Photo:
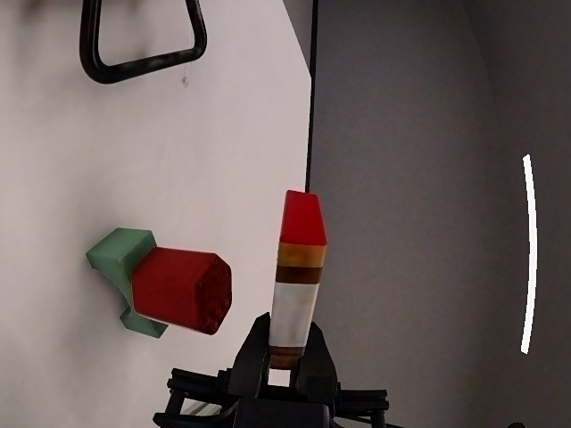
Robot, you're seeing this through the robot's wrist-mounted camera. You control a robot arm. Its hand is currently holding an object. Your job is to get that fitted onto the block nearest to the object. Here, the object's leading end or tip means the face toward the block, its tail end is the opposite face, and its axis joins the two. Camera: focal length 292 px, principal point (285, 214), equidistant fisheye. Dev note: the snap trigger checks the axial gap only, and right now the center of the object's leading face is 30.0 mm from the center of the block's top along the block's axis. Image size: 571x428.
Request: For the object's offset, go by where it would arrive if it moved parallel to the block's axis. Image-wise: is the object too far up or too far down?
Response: Too far up
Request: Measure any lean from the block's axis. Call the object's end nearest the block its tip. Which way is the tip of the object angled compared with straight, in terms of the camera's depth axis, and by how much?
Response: Toward the camera, 16°
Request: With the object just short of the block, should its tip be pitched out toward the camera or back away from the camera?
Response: Back away from the camera
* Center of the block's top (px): (216, 294)
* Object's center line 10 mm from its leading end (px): (296, 283)
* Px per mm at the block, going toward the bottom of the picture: 2.0
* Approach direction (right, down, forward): [-0.96, -0.03, 0.27]
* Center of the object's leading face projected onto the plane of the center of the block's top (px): (218, 274)
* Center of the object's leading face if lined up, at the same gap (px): (272, 303)
